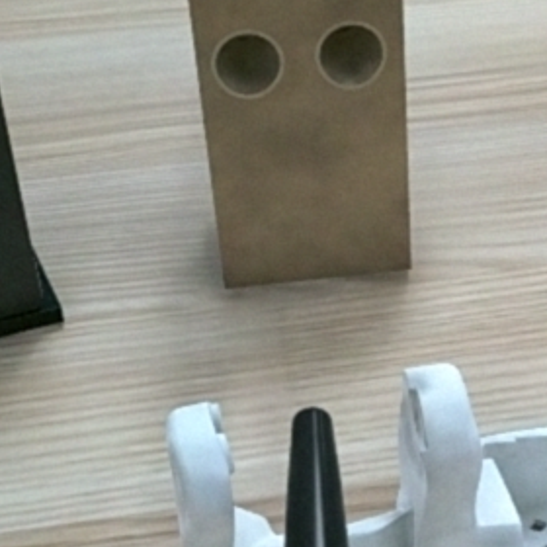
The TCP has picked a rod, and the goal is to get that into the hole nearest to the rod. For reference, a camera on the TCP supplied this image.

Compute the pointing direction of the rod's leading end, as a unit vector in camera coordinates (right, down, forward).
[-0.08, -0.72, 0.69]

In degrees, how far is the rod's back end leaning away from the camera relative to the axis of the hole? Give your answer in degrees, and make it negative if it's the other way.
6

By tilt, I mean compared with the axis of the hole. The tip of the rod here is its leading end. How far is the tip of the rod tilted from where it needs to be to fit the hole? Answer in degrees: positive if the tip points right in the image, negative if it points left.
+5°

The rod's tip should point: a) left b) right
a

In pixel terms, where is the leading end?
(311, 415)

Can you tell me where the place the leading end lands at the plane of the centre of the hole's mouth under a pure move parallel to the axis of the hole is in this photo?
(256, 64)

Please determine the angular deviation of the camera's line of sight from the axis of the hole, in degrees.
26 degrees

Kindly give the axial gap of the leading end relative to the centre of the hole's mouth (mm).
135.4 mm

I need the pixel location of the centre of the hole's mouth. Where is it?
(248, 64)

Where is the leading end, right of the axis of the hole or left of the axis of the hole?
right

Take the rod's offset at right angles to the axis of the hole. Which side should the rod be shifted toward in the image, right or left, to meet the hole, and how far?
Left, 2.0 mm

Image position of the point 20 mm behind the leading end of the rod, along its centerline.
(315, 501)
